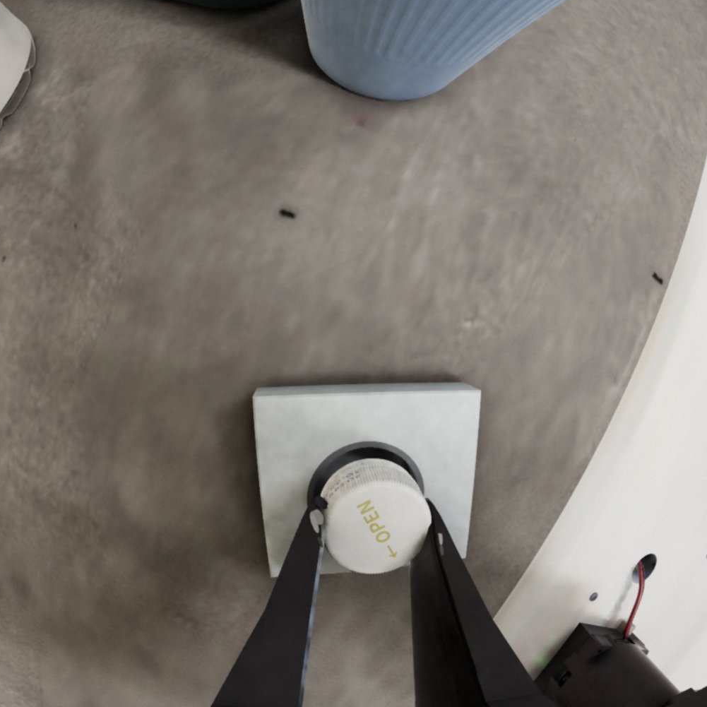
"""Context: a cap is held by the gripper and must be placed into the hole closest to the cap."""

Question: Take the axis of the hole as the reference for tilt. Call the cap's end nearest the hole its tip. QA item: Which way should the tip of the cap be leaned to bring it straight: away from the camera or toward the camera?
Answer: The tip should be leaned 2° away from the camera.
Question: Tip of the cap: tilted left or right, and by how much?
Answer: Right by 2°
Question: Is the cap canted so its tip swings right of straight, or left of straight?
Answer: Right
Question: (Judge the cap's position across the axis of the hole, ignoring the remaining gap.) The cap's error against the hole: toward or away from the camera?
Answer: Toward
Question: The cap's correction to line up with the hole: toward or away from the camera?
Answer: Away
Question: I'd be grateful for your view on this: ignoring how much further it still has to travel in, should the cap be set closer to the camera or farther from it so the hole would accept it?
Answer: farther
